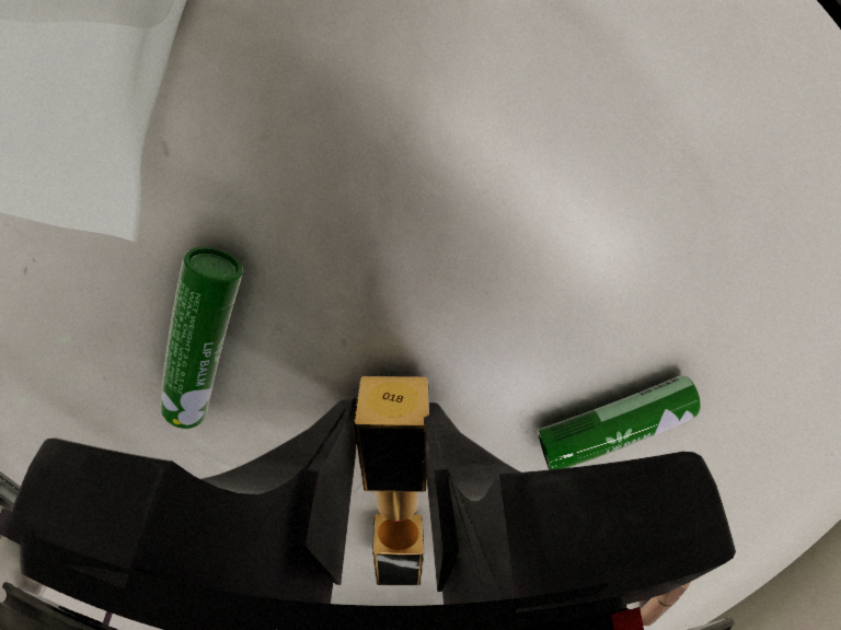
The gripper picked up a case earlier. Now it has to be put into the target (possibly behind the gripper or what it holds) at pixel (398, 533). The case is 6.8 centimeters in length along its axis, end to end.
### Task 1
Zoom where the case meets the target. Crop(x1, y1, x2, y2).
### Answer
crop(270, 370, 480, 580)
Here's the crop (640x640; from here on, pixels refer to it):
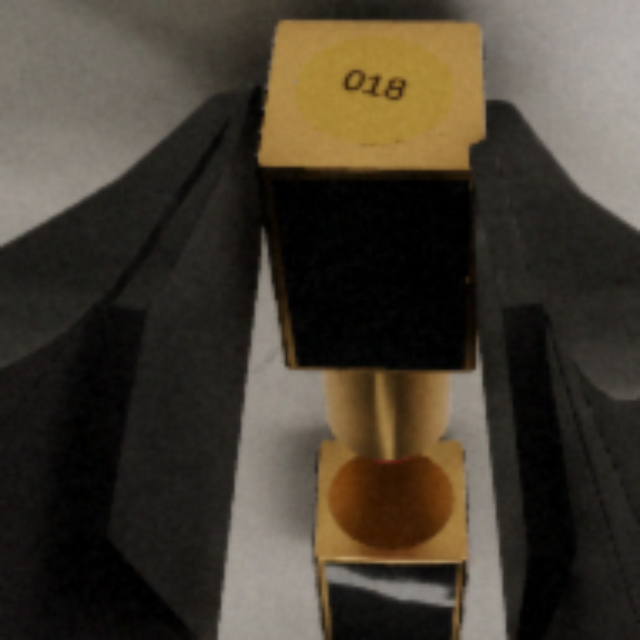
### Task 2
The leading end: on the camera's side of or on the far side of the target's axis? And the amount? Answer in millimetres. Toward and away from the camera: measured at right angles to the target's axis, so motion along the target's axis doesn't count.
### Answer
Camera's side, 1 mm
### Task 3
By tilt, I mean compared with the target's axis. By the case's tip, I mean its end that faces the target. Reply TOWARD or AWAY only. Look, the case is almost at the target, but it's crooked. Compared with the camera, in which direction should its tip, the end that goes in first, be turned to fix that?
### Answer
TOWARD
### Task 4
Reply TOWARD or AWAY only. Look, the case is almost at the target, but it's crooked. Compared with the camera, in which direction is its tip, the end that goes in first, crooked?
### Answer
AWAY
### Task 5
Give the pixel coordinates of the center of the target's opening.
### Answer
(391, 497)
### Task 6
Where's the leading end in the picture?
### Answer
(389, 427)
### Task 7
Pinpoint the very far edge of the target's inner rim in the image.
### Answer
(391, 447)
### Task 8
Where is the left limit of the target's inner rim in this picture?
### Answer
(327, 496)
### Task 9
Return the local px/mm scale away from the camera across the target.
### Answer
5.3
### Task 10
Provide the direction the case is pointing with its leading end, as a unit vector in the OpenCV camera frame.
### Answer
[-0.02, 0.85, 0.53]
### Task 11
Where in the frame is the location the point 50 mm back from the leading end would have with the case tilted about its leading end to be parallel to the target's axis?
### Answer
(389, 180)
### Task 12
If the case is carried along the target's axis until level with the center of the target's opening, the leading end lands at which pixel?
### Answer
(389, 501)
